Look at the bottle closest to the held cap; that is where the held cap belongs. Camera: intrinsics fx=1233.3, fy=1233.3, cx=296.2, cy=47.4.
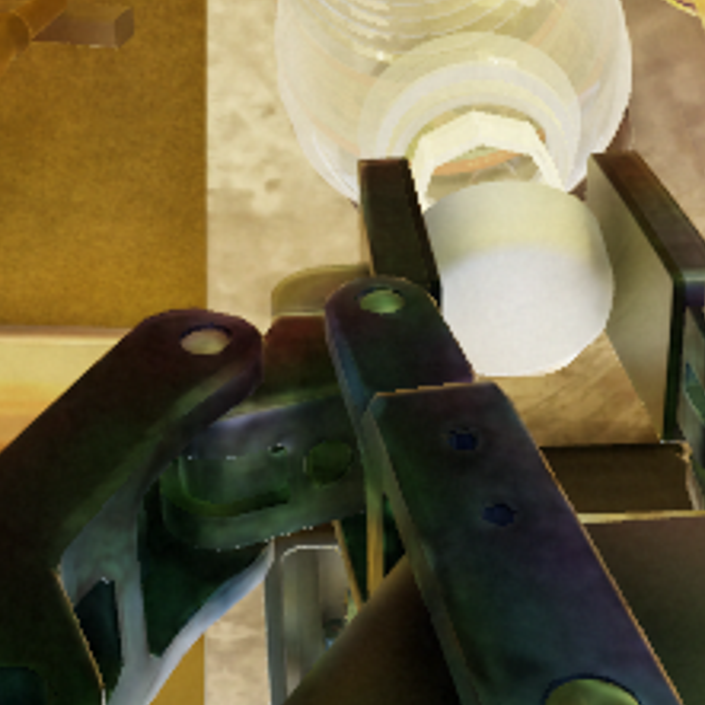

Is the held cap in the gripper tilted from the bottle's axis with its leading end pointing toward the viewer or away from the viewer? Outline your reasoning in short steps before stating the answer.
Leading end at (499, 253)
10 mm back along its center line: (511, 309)
If it were straight, that would be at (510, 299)
The difference has a component of 10.8 px away from the viewer
At about 6.08 px/mm, that's 10.8 / 6.08 = 1.8 mm
Its back end leans asin(1.8 / 10) = 10° that way, so its leading end points toward the viewer
Answer: Toward

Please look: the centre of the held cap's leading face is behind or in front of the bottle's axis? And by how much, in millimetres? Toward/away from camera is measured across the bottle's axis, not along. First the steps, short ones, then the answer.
Leading end at (499, 253), bottle at (486, 202)
Gap along the axis ≈ 13.0 mm
Pushed straight on, it lands at (486, 201)
Its miss has a component of 0.7 px toward the viewer
Scale that way ≈ 5.66 px/mm
Offset = 0.7 / 5.66 = 0.1 mm
Answer: In front, 0.1 mm

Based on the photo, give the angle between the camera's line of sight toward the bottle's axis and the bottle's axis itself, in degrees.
35°

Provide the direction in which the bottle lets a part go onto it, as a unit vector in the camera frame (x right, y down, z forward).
[0.00, -0.44, 0.90]

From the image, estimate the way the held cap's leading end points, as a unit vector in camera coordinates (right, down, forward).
[-0.02, -0.60, 0.80]

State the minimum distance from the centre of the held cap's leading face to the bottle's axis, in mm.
0.1 mm
